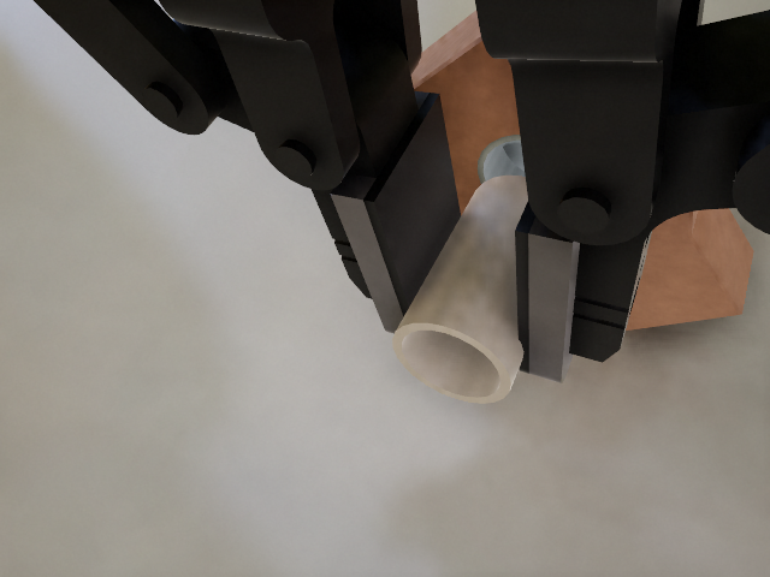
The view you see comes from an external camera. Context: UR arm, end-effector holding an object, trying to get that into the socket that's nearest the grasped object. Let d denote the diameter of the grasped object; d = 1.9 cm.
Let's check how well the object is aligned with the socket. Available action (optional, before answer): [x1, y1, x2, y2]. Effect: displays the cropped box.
[250, 20, 710, 480]
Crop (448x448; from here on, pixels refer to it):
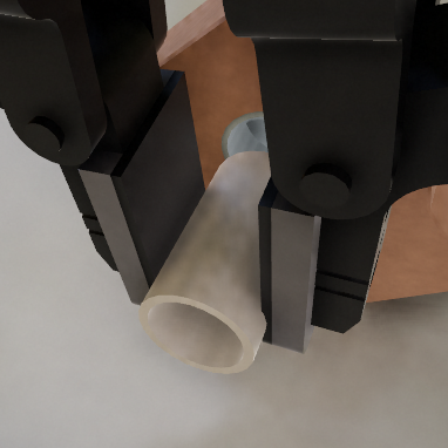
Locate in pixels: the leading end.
(264, 192)
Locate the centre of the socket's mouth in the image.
(274, 156)
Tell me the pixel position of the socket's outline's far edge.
(261, 186)
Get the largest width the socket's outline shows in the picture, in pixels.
101
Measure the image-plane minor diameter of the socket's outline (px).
70
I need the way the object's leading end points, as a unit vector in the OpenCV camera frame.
[0.44, -0.72, 0.54]
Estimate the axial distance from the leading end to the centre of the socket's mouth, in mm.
14.9
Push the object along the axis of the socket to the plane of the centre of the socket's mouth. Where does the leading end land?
(287, 138)
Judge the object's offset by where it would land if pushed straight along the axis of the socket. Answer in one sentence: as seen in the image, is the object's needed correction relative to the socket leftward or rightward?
Its needed correction is leftward.
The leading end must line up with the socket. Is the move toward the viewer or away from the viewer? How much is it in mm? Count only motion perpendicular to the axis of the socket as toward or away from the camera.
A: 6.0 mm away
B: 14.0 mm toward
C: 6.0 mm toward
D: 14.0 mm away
A
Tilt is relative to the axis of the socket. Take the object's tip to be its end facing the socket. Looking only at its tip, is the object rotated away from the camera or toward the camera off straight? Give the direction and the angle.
Away from the camera, 5°
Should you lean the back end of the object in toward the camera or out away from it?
away
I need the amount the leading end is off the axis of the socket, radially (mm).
6.0
